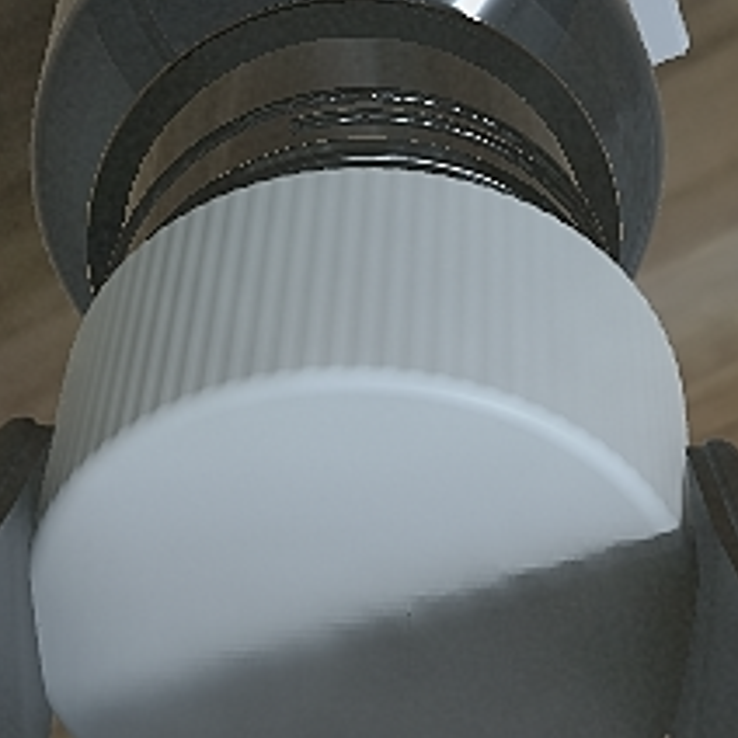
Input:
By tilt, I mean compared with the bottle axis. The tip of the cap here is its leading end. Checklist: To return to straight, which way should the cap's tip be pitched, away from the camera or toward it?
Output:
The tip should be pitched 6° away from the camera.
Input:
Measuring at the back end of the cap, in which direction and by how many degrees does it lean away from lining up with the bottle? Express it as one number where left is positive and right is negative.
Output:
+5°
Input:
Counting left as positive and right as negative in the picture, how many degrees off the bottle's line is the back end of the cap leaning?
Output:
5°
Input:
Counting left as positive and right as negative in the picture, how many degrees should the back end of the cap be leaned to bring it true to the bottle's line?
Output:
-5°
